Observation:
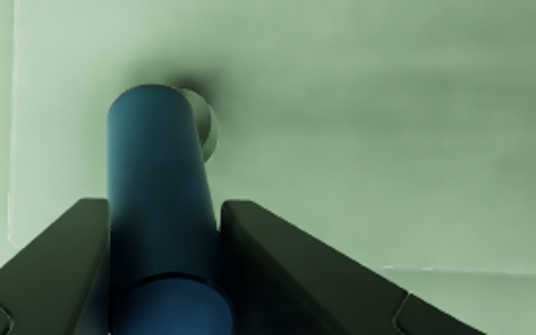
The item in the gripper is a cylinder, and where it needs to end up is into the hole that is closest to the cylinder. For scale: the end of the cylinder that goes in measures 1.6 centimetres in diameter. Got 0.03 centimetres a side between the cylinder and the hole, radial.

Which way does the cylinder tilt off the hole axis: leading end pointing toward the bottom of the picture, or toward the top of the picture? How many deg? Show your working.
Leading end at (150, 121)
30 mm back along its center line: (161, 225)
If it were straight, that would be at (153, 150)
The difference has a component of 78.1 px toward the bottom of the picture
At about 6.82 px/mm, that's 78.1 / 6.82 = 11.5 mm
Its tail end leans asin(11.5 / 30) = 23° that way, so its leading end points toward the top of the picture
Final answer: 23° up

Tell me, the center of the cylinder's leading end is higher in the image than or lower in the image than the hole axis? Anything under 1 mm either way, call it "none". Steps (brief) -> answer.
Leading end at (150, 121), hole at (173, 131)
Gap along the axis ≈ 5.1 mm
Pushed straight in, it lands at (150, 117)
Its miss has a component of 13.9 px toward the top of the picture
Scale that way ≈ 5.26 px/mm
Offset = 13.9 / 5.26 = 2.6 mm
Final answer: Higher

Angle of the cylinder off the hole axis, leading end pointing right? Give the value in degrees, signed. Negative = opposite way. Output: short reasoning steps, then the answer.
Leading end at (150, 121)
30 mm back along its center line: (161, 225)
If it were straight, that would be at (153, 150)
The difference has a component of 8.8 px right
At about 6.93 px/mm, that's 8.8 / 6.93 = 1.3 mm
Its tail end leans asin(1.3 / 30) = 2° that way, so its leading end points left
Final answer: -2

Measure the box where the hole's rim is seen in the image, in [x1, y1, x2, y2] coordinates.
[129, 87, 218, 175]

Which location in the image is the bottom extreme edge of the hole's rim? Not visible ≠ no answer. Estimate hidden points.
(173, 175)

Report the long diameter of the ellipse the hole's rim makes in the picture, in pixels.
89

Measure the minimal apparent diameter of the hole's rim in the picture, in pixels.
88

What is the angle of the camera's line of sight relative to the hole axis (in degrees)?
9

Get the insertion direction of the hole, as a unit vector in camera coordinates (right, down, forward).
[0.03, -0.08, 1.00]
